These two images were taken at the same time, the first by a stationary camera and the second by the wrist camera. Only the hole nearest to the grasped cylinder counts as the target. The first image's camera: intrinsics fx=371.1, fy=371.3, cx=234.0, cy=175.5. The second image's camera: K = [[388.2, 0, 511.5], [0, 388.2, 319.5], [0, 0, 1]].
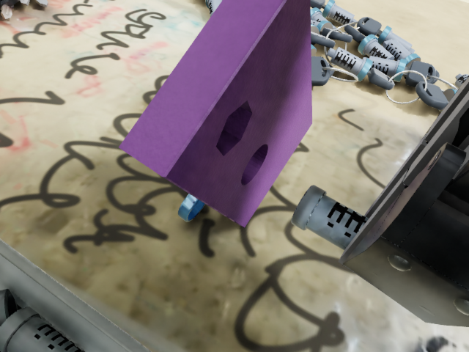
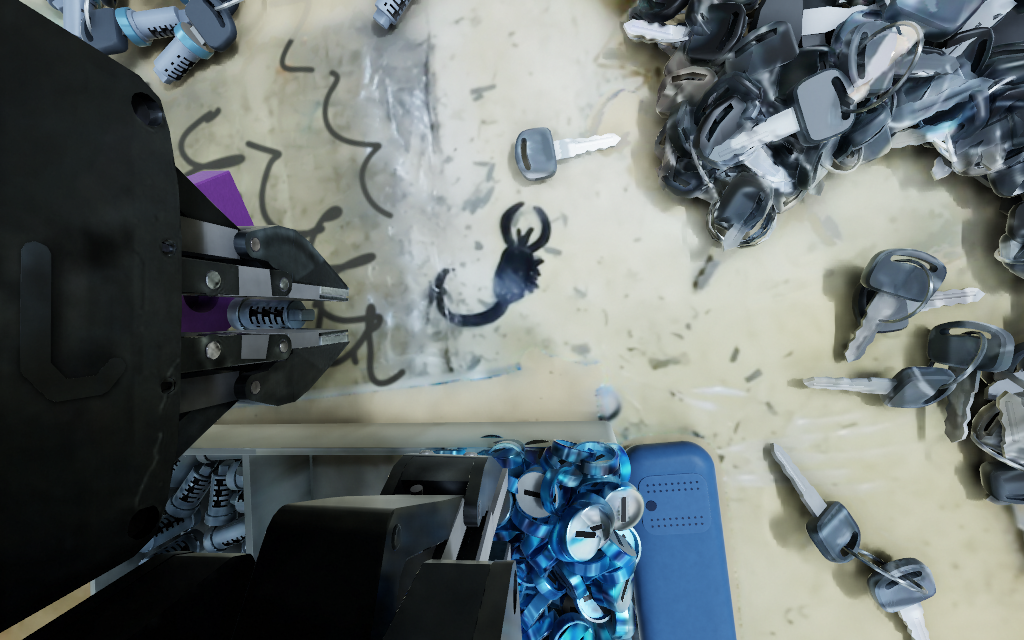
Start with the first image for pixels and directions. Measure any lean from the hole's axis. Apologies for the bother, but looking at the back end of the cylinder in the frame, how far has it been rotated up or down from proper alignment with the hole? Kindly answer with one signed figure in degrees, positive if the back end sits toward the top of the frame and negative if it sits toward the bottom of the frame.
+2°
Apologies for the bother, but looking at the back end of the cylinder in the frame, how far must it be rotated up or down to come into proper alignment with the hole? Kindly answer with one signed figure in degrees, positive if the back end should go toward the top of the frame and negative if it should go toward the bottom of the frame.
-2°
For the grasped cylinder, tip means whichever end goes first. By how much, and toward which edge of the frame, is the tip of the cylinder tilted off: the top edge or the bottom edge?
2° toward the bottom edge
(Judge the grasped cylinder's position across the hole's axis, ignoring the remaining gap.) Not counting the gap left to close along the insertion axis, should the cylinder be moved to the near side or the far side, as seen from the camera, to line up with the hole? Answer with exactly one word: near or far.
far
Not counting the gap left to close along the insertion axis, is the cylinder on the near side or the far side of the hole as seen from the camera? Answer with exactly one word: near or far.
near
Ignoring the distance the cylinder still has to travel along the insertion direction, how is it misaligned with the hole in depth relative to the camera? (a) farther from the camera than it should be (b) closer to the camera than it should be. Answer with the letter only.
b
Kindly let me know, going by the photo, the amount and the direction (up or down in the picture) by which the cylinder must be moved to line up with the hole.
Up, 3.1 mm
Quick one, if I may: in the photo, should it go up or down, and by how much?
Up, 3.1 mm
